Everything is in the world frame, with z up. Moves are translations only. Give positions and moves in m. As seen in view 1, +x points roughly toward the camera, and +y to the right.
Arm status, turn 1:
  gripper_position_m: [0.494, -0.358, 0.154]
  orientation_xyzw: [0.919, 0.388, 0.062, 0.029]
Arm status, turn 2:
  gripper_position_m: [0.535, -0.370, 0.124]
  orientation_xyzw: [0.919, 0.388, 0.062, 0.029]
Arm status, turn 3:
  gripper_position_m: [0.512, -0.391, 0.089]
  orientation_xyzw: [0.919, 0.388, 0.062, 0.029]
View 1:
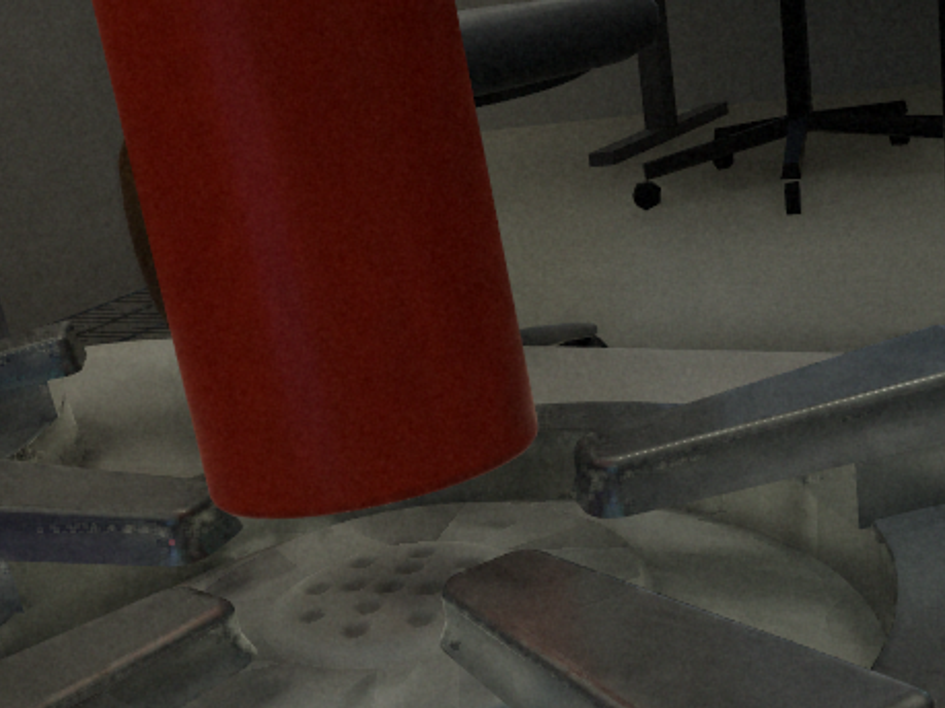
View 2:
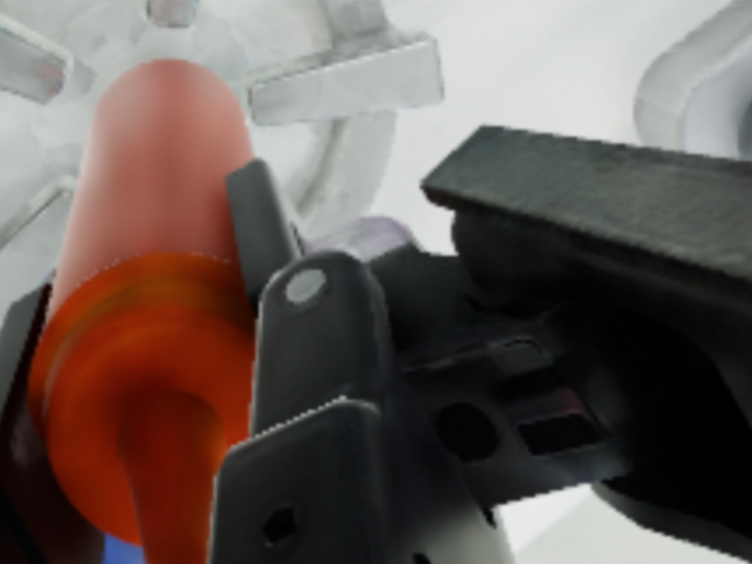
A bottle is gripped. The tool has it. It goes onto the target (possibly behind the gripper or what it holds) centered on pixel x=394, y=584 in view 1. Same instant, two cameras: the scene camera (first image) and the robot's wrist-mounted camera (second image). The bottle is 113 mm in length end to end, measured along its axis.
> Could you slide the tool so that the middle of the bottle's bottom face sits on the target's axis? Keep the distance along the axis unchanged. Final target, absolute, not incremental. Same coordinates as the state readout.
[0.509, -0.392, 0.089]
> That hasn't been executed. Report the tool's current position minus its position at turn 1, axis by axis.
[0.018, -0.033, -0.065]
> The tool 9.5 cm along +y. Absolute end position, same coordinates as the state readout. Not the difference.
[0.512, -0.296, 0.089]
